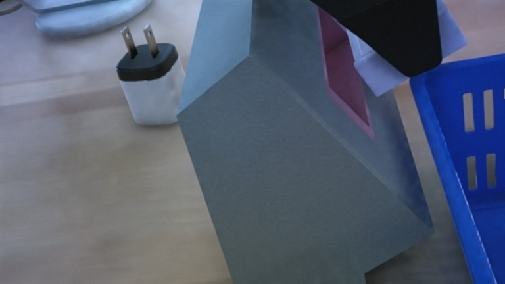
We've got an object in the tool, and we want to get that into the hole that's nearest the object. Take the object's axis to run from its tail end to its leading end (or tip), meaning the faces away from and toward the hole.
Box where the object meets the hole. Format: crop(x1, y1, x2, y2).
crop(260, 0, 470, 210)
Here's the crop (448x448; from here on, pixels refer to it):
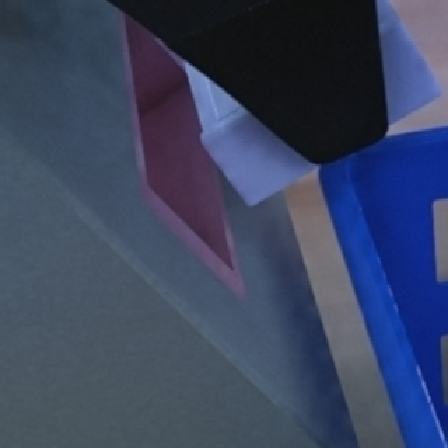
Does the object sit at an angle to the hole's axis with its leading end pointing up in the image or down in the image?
Up
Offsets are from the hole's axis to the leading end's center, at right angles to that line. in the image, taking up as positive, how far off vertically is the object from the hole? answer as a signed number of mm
+2 mm
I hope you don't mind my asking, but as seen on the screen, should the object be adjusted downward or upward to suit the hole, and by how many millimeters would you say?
Downward, 2 mm
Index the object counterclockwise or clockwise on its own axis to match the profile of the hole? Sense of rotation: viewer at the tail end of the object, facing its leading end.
Clockwise
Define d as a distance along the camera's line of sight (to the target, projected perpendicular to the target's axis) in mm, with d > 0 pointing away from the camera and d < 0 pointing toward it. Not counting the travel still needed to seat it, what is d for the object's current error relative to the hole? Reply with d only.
15
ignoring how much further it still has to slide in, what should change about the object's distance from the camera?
make it closer
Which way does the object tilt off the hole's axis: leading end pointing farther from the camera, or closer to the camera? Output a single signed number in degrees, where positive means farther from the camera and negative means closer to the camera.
-4
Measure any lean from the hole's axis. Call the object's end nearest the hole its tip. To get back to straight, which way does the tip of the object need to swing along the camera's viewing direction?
Away from the camera
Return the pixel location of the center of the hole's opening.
[172, 124]
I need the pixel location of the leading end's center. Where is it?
[200, 88]
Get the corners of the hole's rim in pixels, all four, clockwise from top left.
[122, 2], [191, 77], [234, 273], [147, 186]
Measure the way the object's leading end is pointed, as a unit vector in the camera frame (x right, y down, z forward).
[-0.80, 0.48, 0.35]
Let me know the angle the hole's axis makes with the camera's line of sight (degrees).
76
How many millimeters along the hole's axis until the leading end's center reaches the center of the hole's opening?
4 mm
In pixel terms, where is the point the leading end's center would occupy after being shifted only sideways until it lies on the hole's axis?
[192, 109]
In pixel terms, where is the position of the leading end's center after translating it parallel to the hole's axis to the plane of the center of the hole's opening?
[181, 102]
